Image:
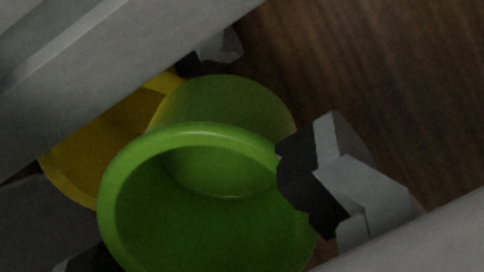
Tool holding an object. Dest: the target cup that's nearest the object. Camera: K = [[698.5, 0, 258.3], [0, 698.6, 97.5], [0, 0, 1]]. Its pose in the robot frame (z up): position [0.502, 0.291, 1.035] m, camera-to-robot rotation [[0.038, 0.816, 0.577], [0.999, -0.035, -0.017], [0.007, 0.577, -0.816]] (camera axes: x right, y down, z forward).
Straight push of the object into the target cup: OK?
No. Tilt the object's rear end 5° to the right and 6° further from the camera, pivoting on its leading end. Move the object 25 mm to the left and 12 mm further from the camera. Then push it straight in.
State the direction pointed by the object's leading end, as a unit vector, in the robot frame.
[0.13, 0.07, -0.99]
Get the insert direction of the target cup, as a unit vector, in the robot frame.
[0.00, 0.00, -1.00]
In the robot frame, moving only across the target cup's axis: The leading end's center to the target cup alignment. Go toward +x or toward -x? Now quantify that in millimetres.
7 mm +x
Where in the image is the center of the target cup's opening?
(130, 151)
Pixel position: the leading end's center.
(224, 138)
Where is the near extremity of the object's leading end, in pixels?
(236, 74)
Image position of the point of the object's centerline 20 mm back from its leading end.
(215, 181)
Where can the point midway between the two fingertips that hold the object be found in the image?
(206, 204)
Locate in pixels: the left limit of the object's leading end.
(152, 125)
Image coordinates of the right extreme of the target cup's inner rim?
(208, 161)
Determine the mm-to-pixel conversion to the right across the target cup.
3.6
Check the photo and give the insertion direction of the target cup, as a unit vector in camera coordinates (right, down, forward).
[-0.01, -0.58, 0.82]
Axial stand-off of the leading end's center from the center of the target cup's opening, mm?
4 mm
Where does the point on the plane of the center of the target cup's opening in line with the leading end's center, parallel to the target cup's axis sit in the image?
(224, 129)
